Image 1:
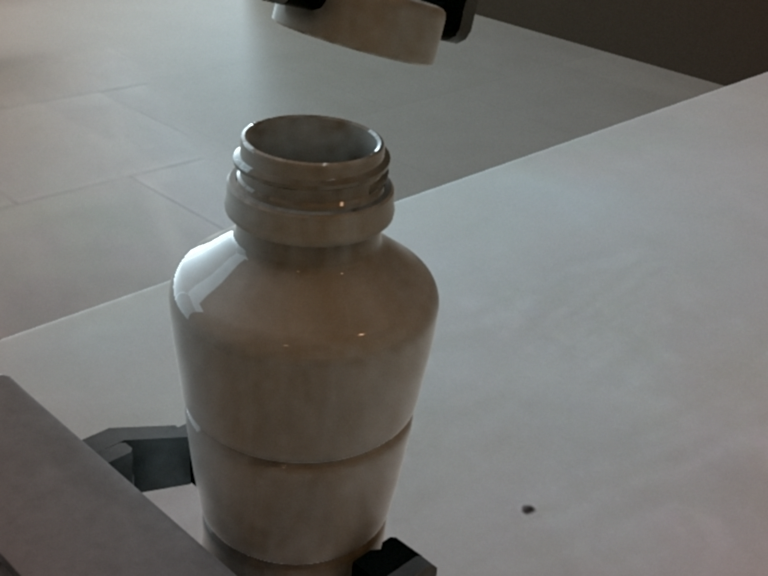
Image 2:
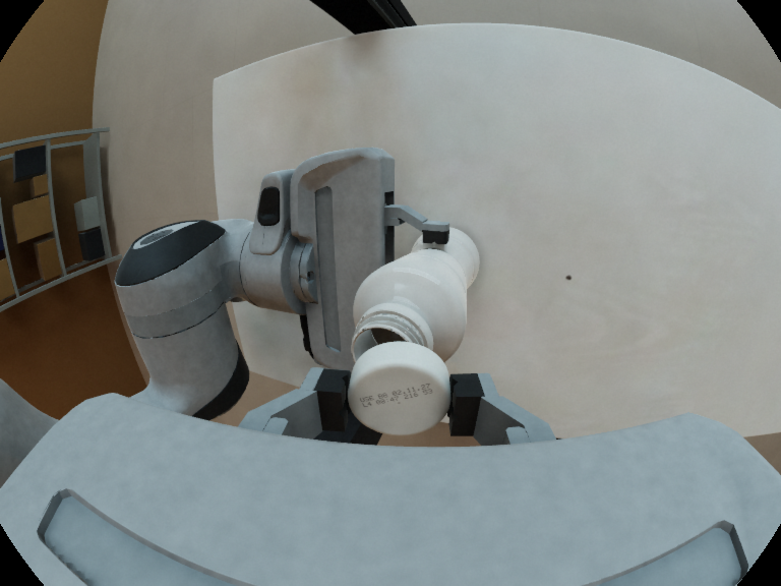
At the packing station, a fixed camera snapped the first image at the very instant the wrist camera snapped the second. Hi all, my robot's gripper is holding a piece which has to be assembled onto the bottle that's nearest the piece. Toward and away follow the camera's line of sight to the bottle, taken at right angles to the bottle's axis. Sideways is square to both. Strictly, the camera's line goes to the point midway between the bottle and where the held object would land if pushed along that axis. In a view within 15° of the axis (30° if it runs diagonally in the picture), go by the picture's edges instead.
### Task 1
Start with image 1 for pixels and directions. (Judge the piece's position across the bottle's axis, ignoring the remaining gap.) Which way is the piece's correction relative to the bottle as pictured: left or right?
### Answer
Left
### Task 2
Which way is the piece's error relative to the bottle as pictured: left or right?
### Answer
Right
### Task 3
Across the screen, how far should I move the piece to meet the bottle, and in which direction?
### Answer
7.9 mm to the left
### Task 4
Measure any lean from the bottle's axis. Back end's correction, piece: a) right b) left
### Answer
b
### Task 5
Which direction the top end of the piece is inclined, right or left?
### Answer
It is inclined to the right.
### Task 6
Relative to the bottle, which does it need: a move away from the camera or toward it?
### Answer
toward
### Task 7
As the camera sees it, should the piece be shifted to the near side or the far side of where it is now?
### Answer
the near side
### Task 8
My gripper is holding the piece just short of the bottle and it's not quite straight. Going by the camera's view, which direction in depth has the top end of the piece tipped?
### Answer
Away from the camera
